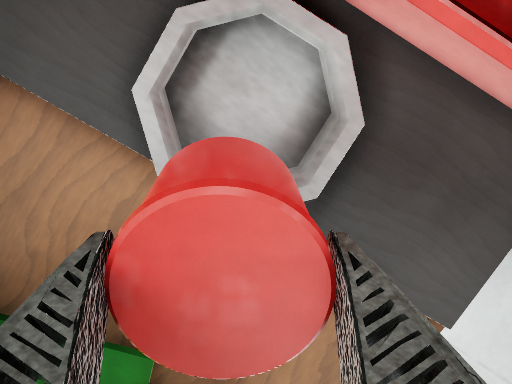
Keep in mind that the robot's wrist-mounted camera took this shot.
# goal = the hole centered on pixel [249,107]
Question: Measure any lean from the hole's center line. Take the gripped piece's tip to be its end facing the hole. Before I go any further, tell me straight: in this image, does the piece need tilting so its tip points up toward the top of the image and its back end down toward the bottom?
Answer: No
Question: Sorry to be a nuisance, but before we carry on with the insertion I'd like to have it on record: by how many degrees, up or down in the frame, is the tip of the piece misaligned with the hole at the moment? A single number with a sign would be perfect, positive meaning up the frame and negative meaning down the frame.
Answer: +10°
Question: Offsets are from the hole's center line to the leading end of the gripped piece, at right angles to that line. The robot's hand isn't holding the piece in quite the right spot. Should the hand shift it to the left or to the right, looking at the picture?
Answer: It should shift it to the right.
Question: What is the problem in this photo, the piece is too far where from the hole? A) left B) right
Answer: A
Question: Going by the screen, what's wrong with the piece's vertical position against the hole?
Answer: It's low
